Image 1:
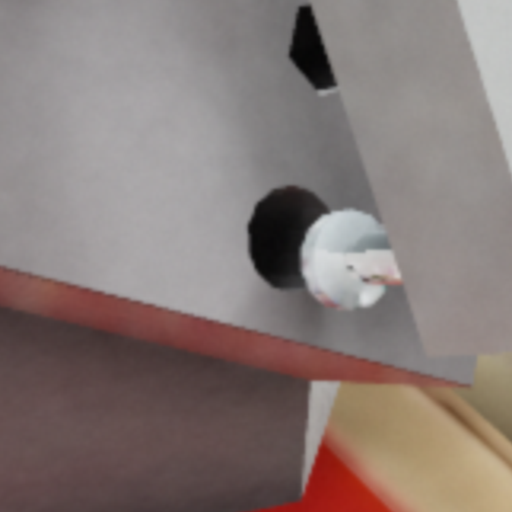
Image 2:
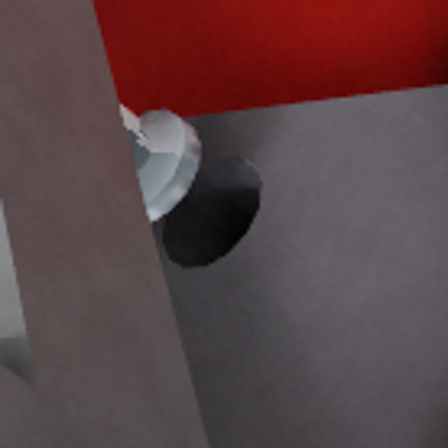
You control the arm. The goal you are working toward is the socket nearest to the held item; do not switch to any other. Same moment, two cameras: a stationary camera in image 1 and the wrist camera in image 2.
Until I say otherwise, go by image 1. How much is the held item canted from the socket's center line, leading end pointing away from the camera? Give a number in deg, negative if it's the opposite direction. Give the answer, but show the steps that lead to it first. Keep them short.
If it were straight, the held item would be seen about 34° from end-on
It's seen about 35° from end-on
Its tail end leans 35 - 34 = 1° further from the camera, so its leading end points nearer to the camera
Answer: -1

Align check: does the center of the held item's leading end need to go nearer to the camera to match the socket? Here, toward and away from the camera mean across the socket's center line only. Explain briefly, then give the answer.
Image 1: leading end at [338, 260], socket at [292, 238]
Image 2: leading end at [160, 175], socket at [211, 211]
Let g be the gap along the axis, d the offset away from image 1's camera, and s the offset downward in image 1
s ≈ 1.7 mm
In image 1 it looks 3.2 mm out along the axis: 0.55 g + 0.84 d - 0.01 s = 3.2
In image 2 it looks 3.8 mm out along the axis: 0.78 g + 0.42 d + 0.47 s = 3.8
Solving: g = 2.8 mm, d = 2.0 mm
Answer: Yes
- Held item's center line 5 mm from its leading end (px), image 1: [378, 258]
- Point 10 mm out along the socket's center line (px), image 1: [371, 234]
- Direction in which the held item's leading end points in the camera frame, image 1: [-0.67, 0.03, 0.74]
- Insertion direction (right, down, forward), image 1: [-0.66, 0.02, 0.75]
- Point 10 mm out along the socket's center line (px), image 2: [112, 126]
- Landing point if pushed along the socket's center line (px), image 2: [187, 198]
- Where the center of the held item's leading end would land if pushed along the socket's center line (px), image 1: [317, 261]
